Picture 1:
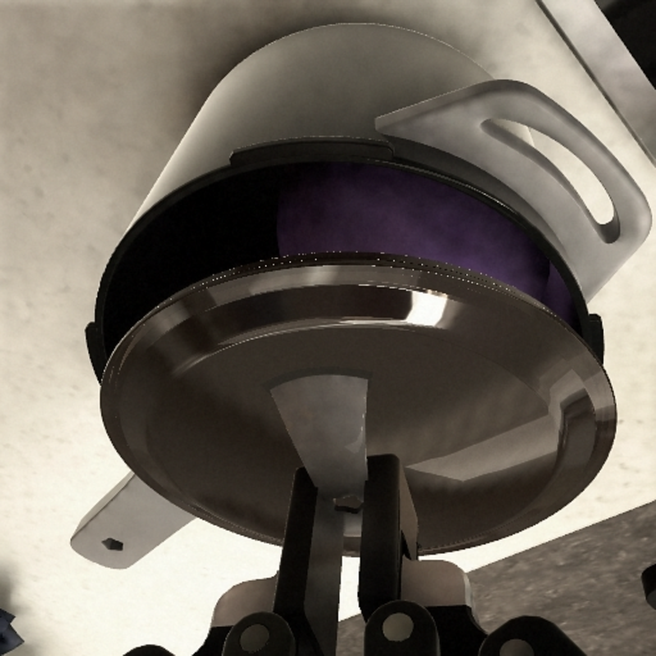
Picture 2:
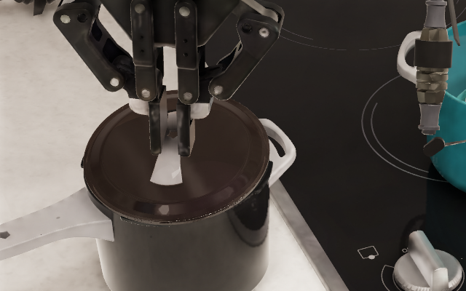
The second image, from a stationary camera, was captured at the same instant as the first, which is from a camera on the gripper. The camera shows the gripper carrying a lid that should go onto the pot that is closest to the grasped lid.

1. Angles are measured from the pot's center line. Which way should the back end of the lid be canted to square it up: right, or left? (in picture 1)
It should be canted left.

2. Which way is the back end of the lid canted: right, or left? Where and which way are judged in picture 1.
It's canted right.

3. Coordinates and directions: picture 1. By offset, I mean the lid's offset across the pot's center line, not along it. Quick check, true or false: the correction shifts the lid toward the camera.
True

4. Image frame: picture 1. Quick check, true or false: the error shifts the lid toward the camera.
False

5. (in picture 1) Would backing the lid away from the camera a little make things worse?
Yes

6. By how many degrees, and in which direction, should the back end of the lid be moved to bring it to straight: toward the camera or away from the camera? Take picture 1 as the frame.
7°, toward the camera

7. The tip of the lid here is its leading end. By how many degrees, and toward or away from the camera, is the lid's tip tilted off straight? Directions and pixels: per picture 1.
7 degrees, toward the camera.

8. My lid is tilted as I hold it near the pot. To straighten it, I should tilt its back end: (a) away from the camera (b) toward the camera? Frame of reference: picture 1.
b

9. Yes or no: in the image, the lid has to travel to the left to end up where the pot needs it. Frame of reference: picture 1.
Yes

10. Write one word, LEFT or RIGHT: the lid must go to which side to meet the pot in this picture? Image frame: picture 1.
LEFT

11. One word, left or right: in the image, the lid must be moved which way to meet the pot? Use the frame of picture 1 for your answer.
left
